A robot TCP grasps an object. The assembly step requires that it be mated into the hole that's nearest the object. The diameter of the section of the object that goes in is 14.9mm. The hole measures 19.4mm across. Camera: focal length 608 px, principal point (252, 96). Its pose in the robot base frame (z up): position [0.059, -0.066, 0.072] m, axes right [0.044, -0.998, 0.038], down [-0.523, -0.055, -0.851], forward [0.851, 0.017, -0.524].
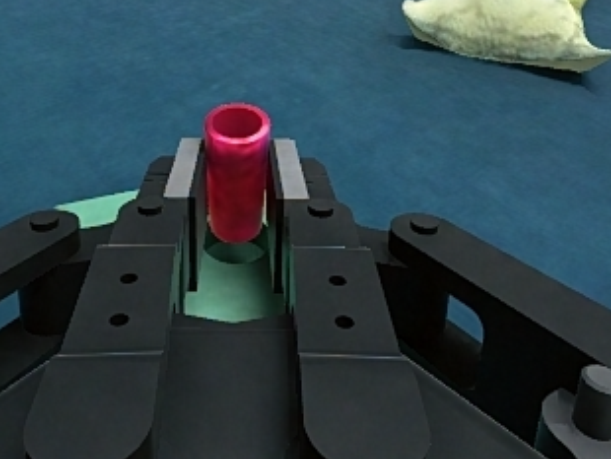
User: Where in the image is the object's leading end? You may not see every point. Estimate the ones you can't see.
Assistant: (236, 224)

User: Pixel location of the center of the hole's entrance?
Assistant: (235, 237)

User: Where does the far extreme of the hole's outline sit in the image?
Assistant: (236, 212)

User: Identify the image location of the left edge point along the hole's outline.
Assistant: (200, 236)

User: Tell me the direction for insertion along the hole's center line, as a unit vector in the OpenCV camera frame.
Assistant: [-0.04, 0.85, 0.52]

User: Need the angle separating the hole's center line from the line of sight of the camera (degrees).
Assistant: 45 degrees

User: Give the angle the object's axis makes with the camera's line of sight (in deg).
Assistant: 43 degrees

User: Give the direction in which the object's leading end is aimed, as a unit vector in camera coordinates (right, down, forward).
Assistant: [-0.02, 0.82, 0.58]

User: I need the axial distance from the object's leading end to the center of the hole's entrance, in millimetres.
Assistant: 2.0 mm

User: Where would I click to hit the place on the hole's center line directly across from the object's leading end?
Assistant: (235, 231)

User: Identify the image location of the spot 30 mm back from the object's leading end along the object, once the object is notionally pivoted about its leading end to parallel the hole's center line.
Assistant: (239, 135)

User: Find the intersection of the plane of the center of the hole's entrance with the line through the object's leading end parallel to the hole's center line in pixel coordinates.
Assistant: (235, 229)

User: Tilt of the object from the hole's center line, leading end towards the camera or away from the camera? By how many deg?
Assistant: Away, 4 degrees

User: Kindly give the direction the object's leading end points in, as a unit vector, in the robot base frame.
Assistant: [0.06, -0.01, -1.00]

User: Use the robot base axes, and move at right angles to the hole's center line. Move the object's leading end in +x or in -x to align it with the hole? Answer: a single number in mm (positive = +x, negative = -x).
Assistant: -2.8

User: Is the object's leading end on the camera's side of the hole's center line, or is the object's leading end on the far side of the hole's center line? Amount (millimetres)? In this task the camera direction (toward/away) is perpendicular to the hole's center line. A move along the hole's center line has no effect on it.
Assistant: Far side, 2.8 mm

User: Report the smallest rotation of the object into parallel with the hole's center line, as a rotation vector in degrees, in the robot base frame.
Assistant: [1, 4, 0]

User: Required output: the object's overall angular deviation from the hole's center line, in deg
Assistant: 4 degrees
